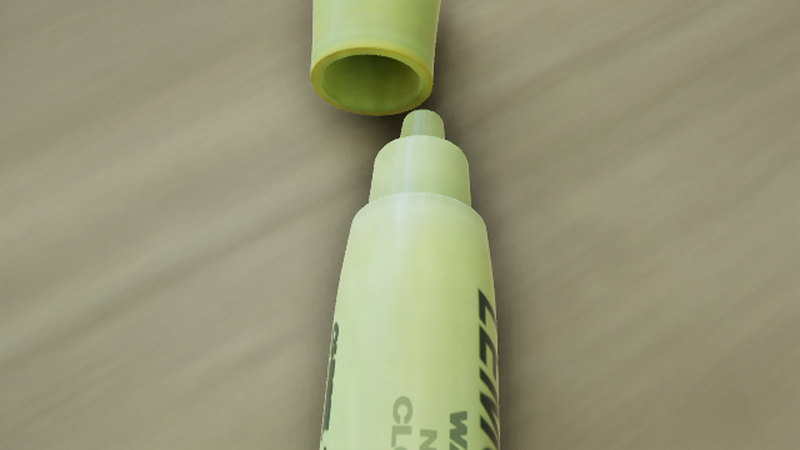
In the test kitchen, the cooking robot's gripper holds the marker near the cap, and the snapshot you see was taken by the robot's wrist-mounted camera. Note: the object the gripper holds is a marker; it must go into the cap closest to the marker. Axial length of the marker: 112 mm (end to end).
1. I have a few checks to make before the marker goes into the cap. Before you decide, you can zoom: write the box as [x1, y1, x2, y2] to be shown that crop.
[200, 10, 590, 400]
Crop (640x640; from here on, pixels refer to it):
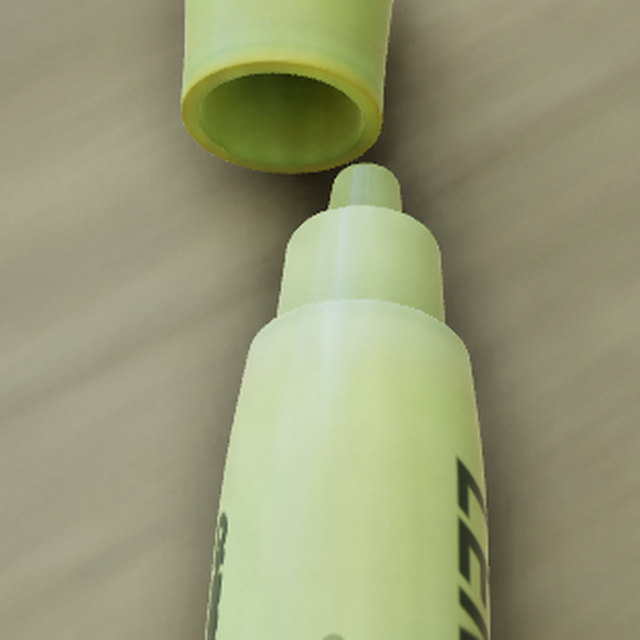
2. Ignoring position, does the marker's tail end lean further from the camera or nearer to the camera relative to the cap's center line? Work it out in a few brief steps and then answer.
If it were straight, the marker would be seen about 58° from end-on
It's seen about 47° from end-on
Its tail end leans 58 - 47 = 11° nearer to the camera, so its leading end points further from the camera
Answer: Nearer
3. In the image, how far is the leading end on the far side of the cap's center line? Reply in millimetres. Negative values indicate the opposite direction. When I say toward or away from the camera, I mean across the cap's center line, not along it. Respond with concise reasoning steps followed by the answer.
Leading end at [367, 166], cap at [281, 121]
Gap along the axis ≈ 1.4 mm
Pushed straight in, it lands at [367, 151]
Its miss has a component of 25.1 px further from the camera
Scale that way ≈ 6.92 px/mm
Offset = 25.1 / 6.92 = 3.6 mm
Answer: +3.6
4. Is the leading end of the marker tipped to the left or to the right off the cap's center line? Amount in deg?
1° right
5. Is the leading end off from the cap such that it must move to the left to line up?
Yes
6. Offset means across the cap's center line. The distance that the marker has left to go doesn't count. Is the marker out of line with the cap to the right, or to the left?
right
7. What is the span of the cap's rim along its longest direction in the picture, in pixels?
165
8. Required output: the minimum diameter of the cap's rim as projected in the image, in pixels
92
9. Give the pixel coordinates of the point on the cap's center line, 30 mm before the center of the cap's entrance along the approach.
[256, 491]
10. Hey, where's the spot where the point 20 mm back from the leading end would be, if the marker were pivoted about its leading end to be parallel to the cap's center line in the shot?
[358, 399]
